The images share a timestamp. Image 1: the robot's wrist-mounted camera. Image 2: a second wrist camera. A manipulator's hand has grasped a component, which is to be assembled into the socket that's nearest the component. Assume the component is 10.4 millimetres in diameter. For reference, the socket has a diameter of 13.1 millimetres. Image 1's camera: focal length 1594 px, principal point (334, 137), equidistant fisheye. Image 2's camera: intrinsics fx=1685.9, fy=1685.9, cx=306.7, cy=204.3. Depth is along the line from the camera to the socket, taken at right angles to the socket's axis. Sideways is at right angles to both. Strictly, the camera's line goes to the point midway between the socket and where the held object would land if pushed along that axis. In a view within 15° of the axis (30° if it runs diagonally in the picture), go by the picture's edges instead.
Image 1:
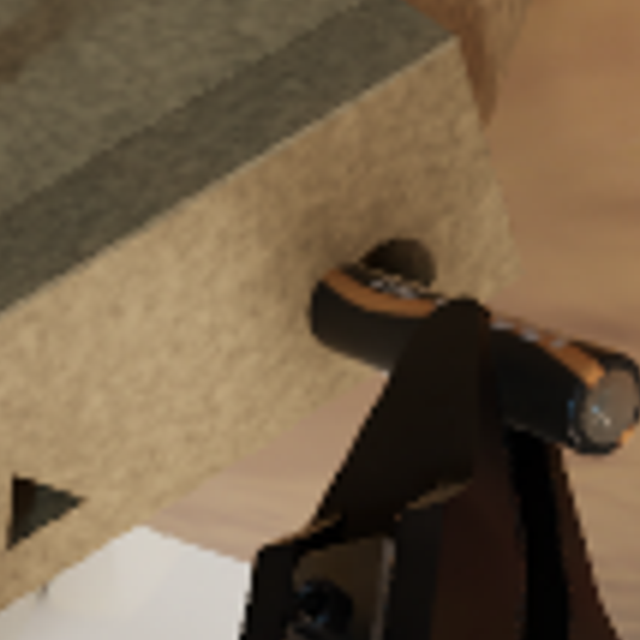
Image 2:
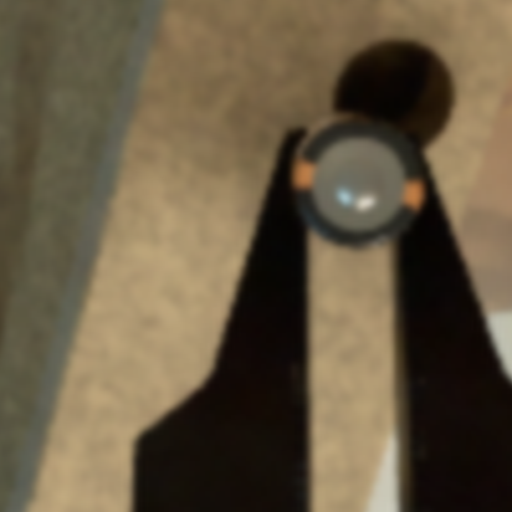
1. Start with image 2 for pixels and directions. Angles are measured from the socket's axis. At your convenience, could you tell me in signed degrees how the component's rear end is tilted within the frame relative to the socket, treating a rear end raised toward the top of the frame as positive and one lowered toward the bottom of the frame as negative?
+15°
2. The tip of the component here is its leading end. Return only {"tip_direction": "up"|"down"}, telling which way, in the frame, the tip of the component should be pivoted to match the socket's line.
{"tip_direction": "up"}
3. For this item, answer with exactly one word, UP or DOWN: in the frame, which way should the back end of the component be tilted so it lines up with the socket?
DOWN
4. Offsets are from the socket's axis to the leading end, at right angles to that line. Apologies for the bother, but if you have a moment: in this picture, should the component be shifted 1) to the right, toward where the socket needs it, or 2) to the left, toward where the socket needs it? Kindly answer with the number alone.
1
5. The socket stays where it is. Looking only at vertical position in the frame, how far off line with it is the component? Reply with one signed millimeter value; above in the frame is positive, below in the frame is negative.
-5.8 mm
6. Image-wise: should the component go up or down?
Up
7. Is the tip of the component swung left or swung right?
It's swung right.
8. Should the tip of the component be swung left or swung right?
It should be swung left.
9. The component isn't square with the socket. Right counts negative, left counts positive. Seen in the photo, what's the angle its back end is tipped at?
9°
